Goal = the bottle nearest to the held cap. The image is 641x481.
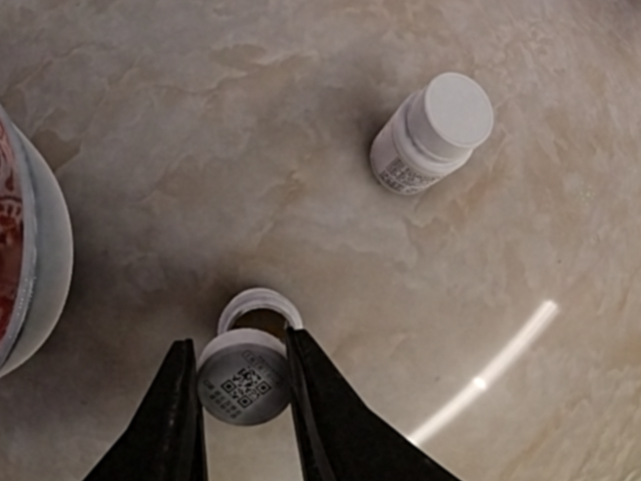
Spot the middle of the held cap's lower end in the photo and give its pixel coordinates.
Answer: (245, 370)
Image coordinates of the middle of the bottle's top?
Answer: (261, 338)
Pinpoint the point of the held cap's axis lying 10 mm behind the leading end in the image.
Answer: (246, 385)
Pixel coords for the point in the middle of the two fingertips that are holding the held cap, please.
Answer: (242, 353)
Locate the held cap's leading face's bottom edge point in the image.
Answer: (244, 409)
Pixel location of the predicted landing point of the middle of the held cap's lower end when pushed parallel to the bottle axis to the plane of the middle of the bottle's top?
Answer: (245, 363)
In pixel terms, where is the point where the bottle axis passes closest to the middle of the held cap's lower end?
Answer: (262, 344)
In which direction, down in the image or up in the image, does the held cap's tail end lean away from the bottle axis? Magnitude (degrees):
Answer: down, 9°
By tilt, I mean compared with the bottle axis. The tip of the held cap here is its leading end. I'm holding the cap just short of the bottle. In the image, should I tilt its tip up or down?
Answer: Down
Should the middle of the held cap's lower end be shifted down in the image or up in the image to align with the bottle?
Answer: up
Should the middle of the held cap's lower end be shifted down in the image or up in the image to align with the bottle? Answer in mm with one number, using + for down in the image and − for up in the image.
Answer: -8
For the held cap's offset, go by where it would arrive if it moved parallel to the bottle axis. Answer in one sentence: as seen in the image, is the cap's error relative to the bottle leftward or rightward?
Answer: Its error is leftward.
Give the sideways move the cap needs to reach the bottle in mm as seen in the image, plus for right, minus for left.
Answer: +5 mm
